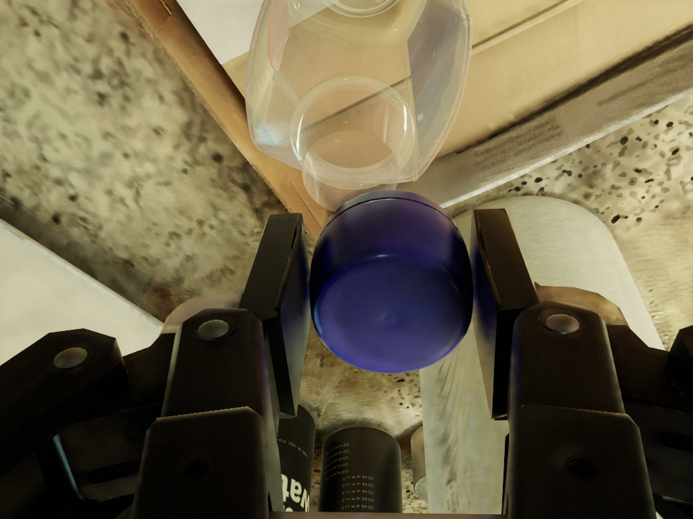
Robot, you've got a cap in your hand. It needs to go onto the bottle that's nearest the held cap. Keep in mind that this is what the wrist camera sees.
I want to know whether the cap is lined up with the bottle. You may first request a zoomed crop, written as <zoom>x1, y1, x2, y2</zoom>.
<zoom>230, 60, 560, 390</zoom>
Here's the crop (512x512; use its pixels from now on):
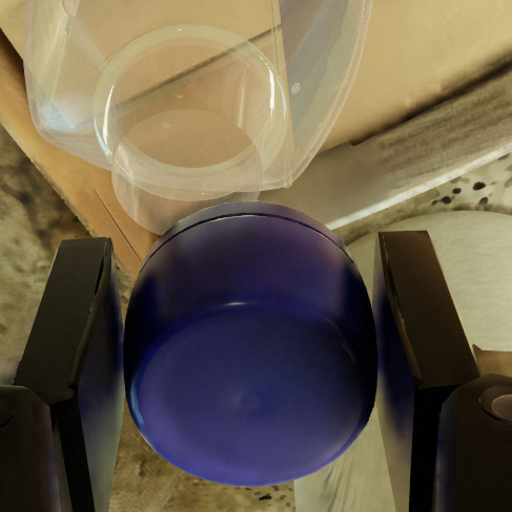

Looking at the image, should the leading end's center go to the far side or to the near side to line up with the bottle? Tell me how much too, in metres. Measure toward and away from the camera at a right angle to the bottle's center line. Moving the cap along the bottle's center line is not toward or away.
Near side, 0.003 m

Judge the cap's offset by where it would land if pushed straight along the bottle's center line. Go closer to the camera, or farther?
Closer.
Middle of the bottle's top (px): (187, 177)
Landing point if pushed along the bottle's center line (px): (244, 193)
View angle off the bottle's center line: 32°

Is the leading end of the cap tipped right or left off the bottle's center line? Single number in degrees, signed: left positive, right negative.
0

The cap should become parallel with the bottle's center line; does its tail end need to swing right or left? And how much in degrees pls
0°
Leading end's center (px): (247, 297)

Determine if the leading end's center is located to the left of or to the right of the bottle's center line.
Right

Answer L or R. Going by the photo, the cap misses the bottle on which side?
R
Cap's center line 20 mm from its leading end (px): (250, 392)
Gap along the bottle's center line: 0.026 m
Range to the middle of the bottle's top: 15.4 cm
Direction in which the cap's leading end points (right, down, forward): [0.04, -0.56, 0.83]

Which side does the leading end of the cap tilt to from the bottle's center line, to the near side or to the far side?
Far side

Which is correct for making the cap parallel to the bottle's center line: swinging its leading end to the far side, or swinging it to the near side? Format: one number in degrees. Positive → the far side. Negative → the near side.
-5
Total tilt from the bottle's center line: 5°
